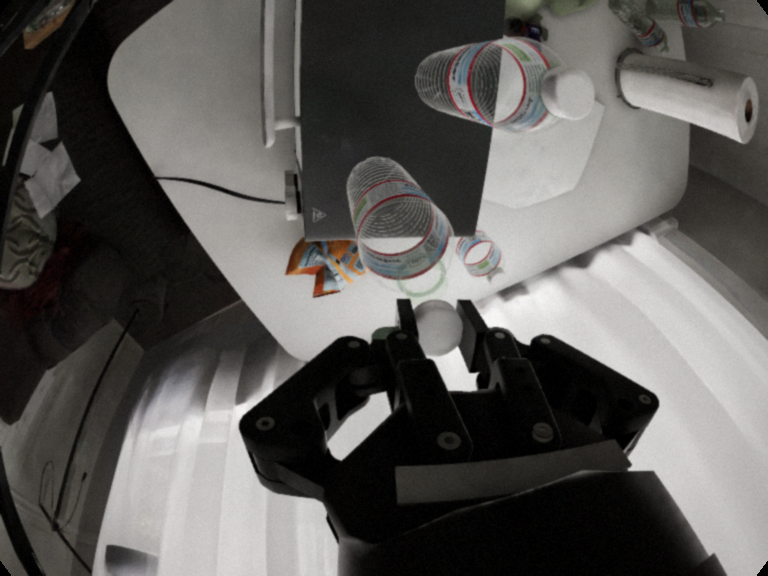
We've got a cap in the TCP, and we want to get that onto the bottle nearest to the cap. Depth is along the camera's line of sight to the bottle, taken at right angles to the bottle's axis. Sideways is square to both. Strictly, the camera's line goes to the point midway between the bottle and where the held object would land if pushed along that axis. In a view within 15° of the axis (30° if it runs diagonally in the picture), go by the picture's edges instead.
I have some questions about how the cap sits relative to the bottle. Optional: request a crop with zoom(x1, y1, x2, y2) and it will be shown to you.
zoom(350, 200, 520, 370)
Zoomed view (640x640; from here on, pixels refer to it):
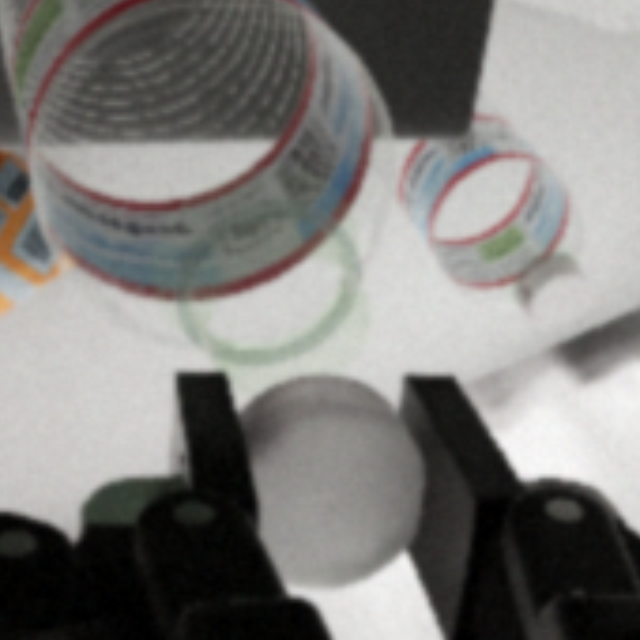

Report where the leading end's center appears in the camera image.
(315, 469)

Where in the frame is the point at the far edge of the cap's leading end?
(349, 548)

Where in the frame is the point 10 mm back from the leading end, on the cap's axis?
(328, 499)

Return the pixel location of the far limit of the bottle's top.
(299, 357)

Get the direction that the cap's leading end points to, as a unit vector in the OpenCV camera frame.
[-0.03, -0.28, 0.96]

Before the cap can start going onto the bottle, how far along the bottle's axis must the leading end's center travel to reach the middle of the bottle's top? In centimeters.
2.56 cm

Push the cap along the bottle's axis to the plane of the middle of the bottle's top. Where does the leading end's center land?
(269, 358)

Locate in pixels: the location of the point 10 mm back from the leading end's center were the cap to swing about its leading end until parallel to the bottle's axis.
(335, 519)

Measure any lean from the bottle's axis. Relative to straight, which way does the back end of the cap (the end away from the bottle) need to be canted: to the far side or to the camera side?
Far side

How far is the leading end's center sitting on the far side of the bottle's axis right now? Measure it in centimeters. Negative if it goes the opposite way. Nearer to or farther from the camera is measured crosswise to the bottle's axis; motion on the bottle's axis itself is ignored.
+1.19

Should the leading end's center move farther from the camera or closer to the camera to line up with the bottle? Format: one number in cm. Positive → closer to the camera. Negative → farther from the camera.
+1.19
